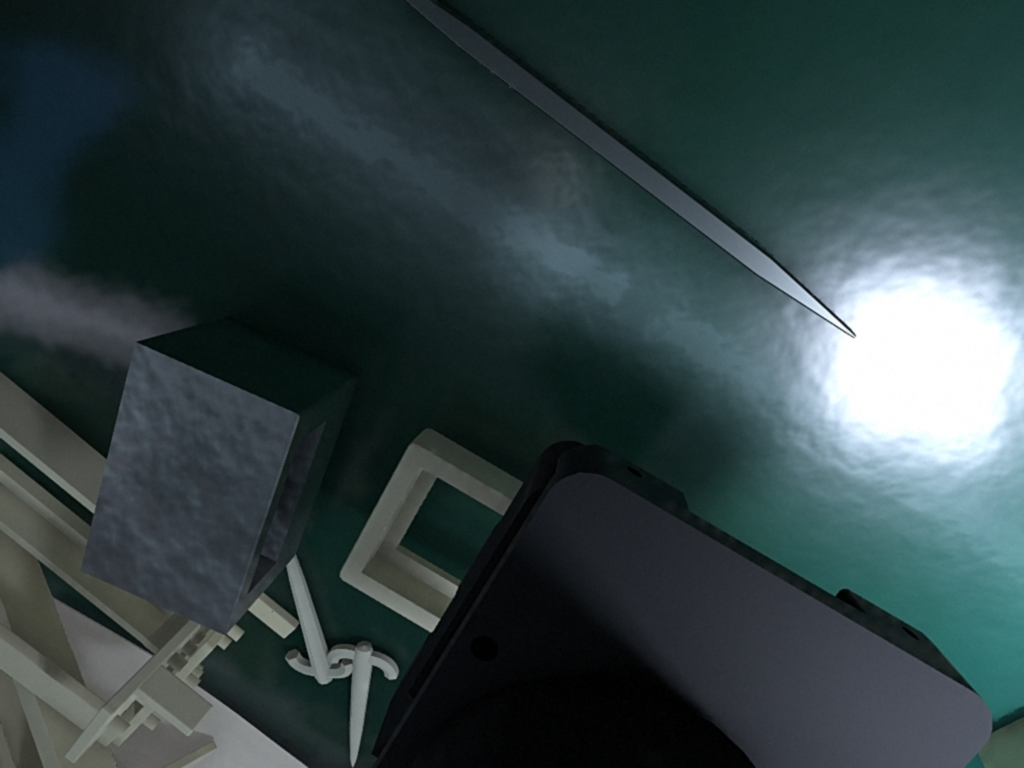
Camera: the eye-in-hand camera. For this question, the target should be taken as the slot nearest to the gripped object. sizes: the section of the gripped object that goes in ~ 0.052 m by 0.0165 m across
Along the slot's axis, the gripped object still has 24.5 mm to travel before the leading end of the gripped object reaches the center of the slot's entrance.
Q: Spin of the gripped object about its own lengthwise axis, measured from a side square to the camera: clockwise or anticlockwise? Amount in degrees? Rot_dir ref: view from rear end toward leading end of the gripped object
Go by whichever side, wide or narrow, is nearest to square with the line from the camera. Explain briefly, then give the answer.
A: Across its leading end, its midline runs from [347, 564] to [418, 433]
Square to the camera, that would run from [335, 575] to [425, 430]
So it's rolled about 29° anticlockwise
Answer: 29° anticlockwise
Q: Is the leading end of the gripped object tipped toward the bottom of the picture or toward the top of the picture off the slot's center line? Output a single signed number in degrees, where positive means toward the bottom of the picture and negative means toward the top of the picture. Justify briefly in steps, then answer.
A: Leading end at [381, 500]
30 mm back along its center line: [464, 549]
If it were straight, that would be at [469, 539]
The difference has a component of 10.8 px toward the bottom of the picture
At about 3.3 px/mm, that's 10.8 / 3.3 = 3.3 mm
Its rear end leans asin(3.3 / 30) = 6° that way, so its leading end points toward the top of the picture
Answer: -6
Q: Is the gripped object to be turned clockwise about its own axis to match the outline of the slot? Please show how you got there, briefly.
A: Across its leading end, its midline runs from [347, 564] to [418, 433]
Matched to the slot, that would run from [348, 562] to [417, 434]
So it's rolled about 3° clockwise
Answer: no
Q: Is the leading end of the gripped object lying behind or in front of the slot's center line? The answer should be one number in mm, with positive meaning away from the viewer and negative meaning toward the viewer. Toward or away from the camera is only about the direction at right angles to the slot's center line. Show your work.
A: Leading end at [381, 500], slot at [286, 507]
Gap along the axis ≈ 24.5 mm
Pushed straight in, it lands at [310, 469]
Its miss has a component of 3.3 px away from the viewer
Scale that way ≈ 0.79 px/mm
Offset = 3.3 / 0.79 = 4.2 mm
Answer: +4.2
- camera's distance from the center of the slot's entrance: 20.3 cm
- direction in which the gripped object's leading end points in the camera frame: [-0.86, -0.50, 0.02]
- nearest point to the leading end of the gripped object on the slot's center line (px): [360, 540]
